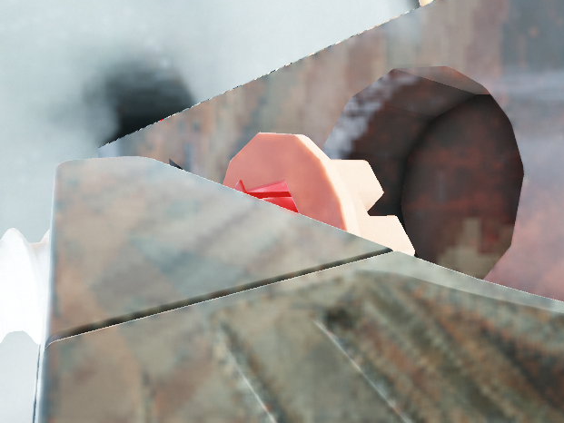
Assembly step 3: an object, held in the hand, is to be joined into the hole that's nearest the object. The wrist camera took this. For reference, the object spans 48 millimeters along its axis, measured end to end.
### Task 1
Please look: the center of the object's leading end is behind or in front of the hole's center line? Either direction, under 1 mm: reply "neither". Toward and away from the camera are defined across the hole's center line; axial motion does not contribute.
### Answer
Behind
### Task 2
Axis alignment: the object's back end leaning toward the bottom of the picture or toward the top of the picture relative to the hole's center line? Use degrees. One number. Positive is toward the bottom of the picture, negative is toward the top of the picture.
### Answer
3
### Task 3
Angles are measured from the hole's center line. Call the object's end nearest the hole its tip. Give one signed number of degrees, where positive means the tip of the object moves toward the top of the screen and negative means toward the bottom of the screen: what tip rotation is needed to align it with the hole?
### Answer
-3
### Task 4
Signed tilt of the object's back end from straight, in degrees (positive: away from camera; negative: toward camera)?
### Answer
+9°
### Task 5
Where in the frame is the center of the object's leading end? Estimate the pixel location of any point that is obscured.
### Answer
(345, 254)
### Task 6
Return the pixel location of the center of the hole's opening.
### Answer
(402, 188)
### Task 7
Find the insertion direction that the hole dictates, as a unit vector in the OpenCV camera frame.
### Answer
[0.74, 0.03, 0.67]
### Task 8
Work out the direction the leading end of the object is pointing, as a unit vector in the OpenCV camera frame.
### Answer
[0.84, -0.03, 0.55]
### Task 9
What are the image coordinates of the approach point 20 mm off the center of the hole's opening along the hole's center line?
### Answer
(298, 180)
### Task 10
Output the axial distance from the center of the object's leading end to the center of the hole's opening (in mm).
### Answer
6.0
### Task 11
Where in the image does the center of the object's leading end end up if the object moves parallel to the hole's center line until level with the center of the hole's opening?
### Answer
(373, 252)
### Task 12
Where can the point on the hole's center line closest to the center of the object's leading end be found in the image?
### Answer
(374, 186)
